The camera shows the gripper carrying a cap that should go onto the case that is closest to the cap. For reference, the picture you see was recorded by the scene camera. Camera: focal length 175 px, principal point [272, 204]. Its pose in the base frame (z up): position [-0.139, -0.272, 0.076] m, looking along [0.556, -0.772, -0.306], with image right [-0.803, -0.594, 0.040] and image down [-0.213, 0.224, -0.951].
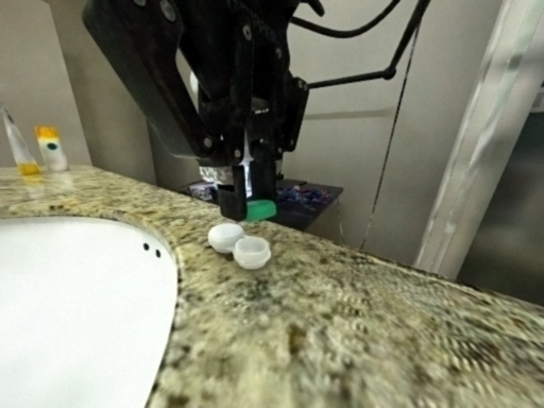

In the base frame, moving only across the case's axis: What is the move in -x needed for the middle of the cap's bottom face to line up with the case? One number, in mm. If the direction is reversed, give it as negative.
-1

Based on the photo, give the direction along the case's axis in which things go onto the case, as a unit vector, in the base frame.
[0.00, 0.00, -1.00]

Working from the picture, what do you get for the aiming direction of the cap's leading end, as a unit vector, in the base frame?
[-0.24, 0.01, -0.97]

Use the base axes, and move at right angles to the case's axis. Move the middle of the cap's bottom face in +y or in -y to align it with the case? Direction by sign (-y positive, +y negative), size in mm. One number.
-3

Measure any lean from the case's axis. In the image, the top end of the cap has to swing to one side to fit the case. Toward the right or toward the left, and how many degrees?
Toward the right, 9.7°

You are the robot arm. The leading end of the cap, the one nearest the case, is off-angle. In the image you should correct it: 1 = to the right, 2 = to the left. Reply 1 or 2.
2

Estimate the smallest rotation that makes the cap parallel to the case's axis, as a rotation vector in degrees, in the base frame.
[-1, -14, 0]

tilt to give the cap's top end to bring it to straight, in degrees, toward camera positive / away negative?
+9.8°

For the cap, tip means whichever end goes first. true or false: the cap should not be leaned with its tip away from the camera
false

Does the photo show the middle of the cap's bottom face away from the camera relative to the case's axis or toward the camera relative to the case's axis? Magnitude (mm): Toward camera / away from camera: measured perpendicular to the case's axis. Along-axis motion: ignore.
away, 2 mm

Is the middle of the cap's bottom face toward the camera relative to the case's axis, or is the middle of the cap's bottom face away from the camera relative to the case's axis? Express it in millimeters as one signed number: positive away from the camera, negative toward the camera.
2
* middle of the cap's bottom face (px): [256, 215]
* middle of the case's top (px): [252, 244]
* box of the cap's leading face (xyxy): [235, 210, 276, 221]
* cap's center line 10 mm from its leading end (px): [253, 203]
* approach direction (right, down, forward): [-0.04, 0.95, 0.31]
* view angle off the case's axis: 59.1 deg
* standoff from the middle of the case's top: 24 mm
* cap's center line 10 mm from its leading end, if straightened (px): [256, 203]
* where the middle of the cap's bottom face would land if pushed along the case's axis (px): [255, 243]
